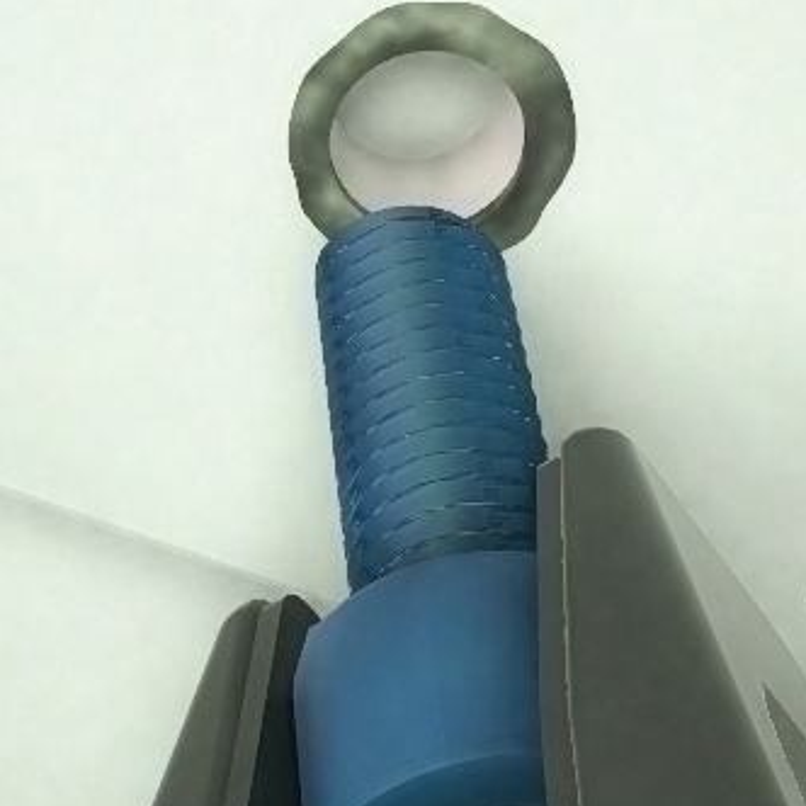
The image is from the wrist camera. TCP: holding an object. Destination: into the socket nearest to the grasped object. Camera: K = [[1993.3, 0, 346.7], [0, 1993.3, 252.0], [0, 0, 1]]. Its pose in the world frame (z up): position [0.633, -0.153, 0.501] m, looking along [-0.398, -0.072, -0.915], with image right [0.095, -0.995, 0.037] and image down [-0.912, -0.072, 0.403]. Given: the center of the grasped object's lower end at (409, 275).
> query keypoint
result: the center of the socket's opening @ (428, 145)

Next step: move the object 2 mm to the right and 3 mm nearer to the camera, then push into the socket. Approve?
Not yet. Tilt the object's rear end 18° nearer to the camera, pivoting on its leading end. Then make that move, and slide it straight in.
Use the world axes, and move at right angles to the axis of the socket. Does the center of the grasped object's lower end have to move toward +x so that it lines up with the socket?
Yes
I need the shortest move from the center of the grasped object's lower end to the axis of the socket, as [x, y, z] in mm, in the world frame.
[3.1, -1.0, 0.0]
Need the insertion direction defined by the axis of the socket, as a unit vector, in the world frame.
[0.00, 0.00, -1.00]
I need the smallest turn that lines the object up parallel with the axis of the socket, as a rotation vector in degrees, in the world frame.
[-5, 17, 0]
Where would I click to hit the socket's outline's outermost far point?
(444, 235)
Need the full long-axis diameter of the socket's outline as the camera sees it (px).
199 px
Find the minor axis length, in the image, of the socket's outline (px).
182 px
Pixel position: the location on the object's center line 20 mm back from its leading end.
(474, 659)
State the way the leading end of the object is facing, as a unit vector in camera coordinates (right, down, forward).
[-0.09, -0.65, 0.75]
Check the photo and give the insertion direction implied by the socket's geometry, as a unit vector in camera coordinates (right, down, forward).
[-0.04, -0.40, 0.91]
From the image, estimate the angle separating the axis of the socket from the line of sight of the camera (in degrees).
21°
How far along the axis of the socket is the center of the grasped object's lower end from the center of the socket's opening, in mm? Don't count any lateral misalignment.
8 mm
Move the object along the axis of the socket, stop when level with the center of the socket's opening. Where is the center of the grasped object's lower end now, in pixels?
(398, 206)
